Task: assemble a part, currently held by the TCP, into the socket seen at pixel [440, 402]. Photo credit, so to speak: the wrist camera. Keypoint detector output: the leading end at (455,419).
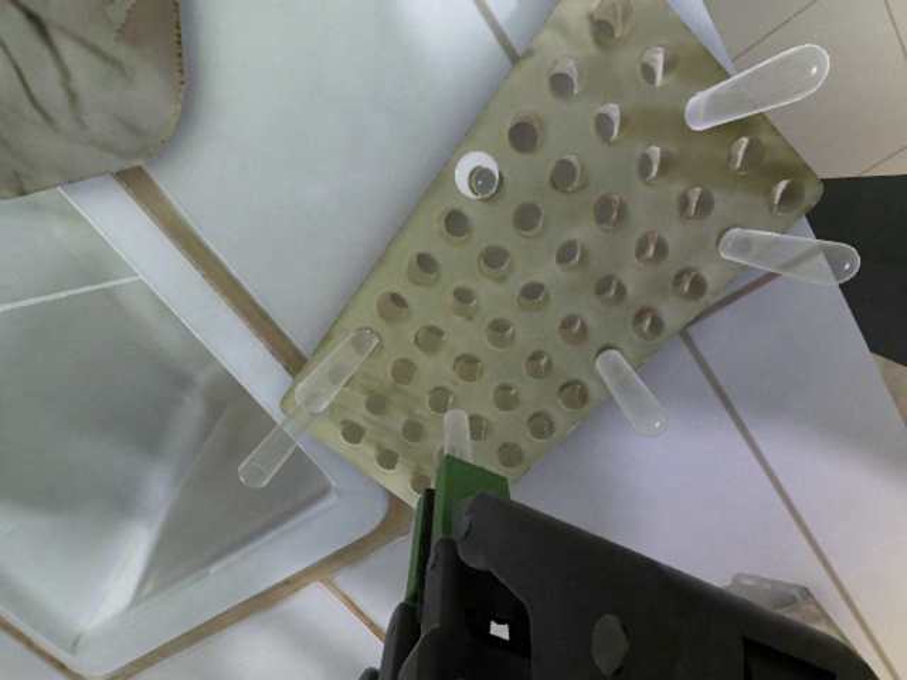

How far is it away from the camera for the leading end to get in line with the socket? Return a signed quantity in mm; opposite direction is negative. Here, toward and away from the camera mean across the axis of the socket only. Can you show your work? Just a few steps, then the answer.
Leading end at (455,419), socket at (440,402)
Gap along the axis ≈ 1.3 mm
Pushed straight in, it lands at (456,418)
Its miss has a component of 12.4 px further from the camera
Scale that way ≈ 1.92 px/mm
Offset = 12.4 / 1.92 = 6.5 mm
So: -6.5
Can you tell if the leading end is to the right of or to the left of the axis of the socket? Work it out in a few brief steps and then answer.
Leading end at (455,419), socket at (440,402)
Gap along the axis ≈ 1.3 mm
Pushed straight in, it lands at (456,418)
Its miss has a component of 18.3 px to the right
Scale that way ≈ 2.19 px/mm
Offset = 18.3 / 2.19 = 8.4 mm
So: right
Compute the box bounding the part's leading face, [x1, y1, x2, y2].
[443, 408, 468, 430]
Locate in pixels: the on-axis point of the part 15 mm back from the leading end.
(457,438)
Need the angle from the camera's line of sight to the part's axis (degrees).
31°
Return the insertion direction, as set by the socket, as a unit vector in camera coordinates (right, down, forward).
[0.09, -0.34, 0.94]
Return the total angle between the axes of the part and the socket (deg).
7°
